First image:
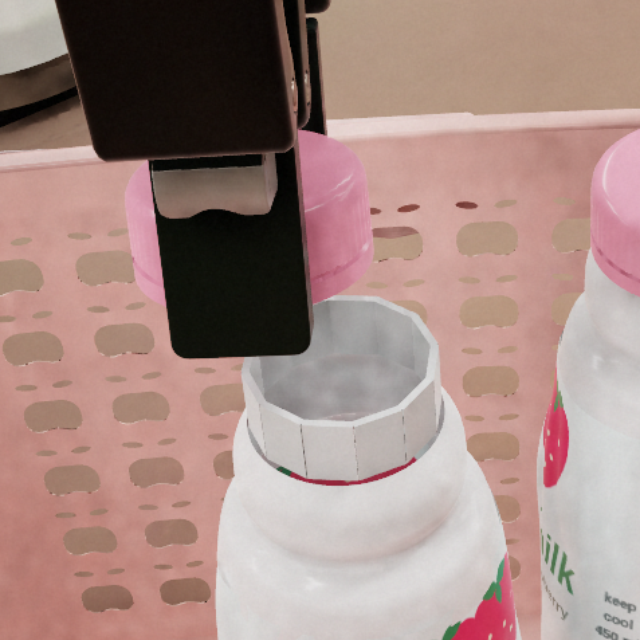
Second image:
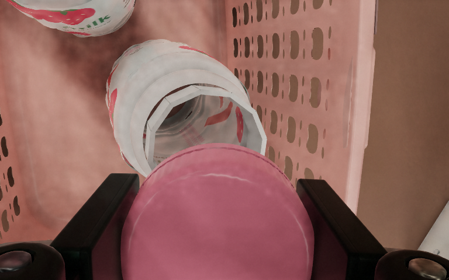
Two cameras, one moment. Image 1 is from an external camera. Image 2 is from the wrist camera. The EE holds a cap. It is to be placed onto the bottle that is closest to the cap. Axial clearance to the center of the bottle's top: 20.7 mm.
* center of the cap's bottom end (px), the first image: [254, 259]
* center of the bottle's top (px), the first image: [339, 357]
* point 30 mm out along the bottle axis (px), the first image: [325, 221]
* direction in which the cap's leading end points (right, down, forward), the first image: [0.06, 0.87, 0.48]
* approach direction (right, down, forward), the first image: [0.05, 0.76, 0.65]
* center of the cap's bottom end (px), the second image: [217, 224]
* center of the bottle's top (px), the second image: [209, 150]
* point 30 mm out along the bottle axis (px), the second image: [238, 186]
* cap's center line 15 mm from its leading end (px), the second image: [218, 259]
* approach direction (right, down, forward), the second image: [-0.24, -0.22, 0.95]
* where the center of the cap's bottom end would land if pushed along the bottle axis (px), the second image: [201, 193]
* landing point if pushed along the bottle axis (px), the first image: [267, 351]

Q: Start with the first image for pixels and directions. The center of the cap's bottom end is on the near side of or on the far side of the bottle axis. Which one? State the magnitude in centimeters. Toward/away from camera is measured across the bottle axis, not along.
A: far side, 0.39 cm

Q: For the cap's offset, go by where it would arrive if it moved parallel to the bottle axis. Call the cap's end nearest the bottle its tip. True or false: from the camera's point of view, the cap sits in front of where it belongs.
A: False

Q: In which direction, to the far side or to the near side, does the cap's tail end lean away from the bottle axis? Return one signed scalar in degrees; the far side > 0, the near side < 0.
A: 12
